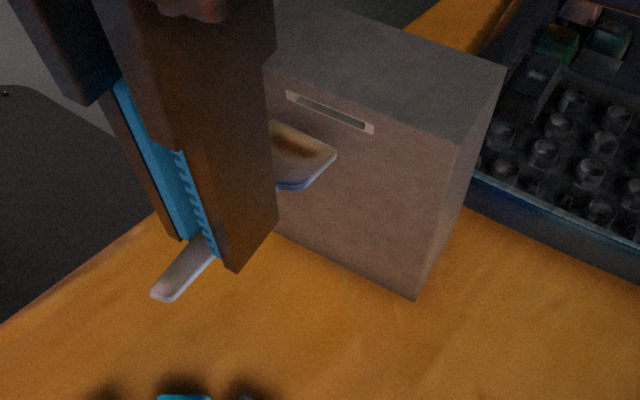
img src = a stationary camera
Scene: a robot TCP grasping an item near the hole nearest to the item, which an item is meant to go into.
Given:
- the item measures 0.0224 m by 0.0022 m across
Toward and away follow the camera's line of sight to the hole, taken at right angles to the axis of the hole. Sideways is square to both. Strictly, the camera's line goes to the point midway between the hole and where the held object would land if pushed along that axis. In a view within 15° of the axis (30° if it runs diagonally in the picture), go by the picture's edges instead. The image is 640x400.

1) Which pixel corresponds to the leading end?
(304, 134)
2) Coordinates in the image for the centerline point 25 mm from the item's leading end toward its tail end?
(250, 193)
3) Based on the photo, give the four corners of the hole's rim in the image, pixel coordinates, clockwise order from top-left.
(293, 93), (365, 122), (364, 130), (293, 101)
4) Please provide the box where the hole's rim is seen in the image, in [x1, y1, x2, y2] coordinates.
[293, 93, 365, 130]
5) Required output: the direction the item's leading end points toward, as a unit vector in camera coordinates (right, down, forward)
[0.52, -0.65, 0.56]
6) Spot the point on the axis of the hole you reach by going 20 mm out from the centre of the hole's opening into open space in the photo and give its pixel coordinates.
(290, 155)
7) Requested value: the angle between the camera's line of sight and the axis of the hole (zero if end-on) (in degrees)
50
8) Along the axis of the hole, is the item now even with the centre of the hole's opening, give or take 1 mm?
no
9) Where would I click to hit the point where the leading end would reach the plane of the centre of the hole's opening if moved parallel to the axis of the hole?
(327, 107)
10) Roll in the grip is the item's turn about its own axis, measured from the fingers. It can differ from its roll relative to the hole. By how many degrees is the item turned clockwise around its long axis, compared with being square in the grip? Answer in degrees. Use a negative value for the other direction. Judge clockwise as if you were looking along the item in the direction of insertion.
0
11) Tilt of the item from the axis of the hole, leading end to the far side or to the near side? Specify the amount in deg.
1° to the far side
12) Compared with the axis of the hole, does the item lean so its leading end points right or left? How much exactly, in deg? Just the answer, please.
1° right
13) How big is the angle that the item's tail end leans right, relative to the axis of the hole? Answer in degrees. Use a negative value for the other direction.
-1
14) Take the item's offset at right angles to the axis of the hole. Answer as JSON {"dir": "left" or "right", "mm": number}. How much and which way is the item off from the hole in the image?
{"dir": "left", "mm": 1}
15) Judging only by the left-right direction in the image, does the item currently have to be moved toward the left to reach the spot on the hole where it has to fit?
No
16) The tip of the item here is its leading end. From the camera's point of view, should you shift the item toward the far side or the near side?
The far side
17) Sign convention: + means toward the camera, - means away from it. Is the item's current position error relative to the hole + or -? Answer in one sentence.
The error is +.
